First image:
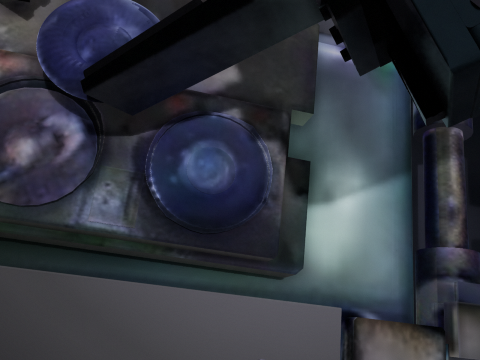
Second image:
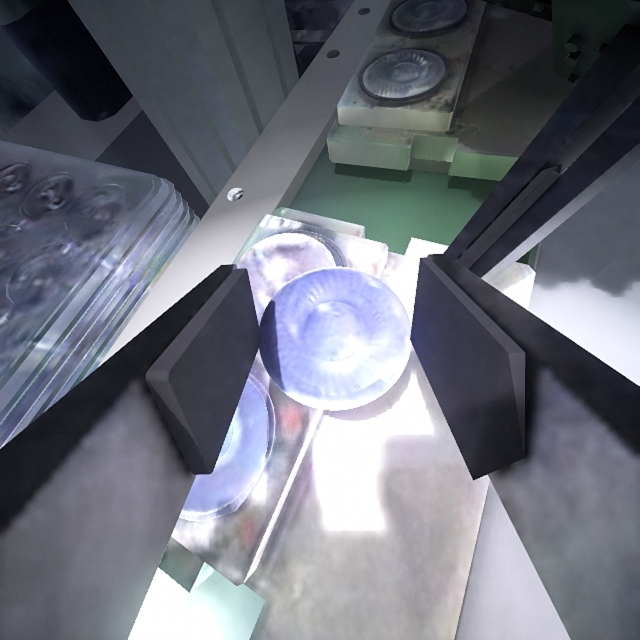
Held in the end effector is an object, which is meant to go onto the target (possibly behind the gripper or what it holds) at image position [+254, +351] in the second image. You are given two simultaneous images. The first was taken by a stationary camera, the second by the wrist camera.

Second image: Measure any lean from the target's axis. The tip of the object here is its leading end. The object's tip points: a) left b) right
a
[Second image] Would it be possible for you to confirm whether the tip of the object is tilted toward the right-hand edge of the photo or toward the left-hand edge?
It is tilted toward the left-hand edge.
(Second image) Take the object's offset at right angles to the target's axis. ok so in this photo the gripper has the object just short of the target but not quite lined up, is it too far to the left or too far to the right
too far to the right
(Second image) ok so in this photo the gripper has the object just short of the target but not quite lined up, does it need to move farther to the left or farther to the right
farther to the left
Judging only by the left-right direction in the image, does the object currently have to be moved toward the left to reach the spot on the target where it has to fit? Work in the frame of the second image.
Yes
